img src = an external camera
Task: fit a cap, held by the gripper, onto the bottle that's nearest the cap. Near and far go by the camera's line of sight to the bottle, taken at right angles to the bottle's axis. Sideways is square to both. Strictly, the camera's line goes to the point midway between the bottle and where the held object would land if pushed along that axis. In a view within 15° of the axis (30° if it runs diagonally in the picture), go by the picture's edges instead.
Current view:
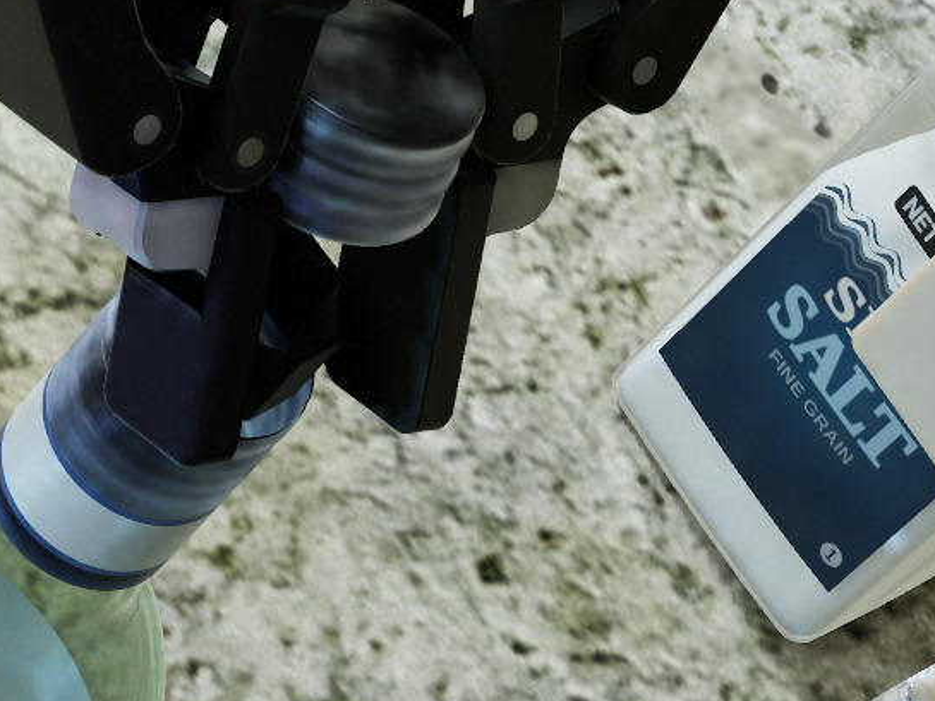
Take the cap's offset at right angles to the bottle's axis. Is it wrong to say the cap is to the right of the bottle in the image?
Yes
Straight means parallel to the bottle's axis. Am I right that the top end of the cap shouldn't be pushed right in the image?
No
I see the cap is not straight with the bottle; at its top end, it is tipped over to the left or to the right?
It is tipped to the left.
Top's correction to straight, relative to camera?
7.9° toward the camera.
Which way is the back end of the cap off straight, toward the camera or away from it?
Away from the camera, by 7.9°.
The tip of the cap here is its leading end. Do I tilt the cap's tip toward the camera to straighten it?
No.
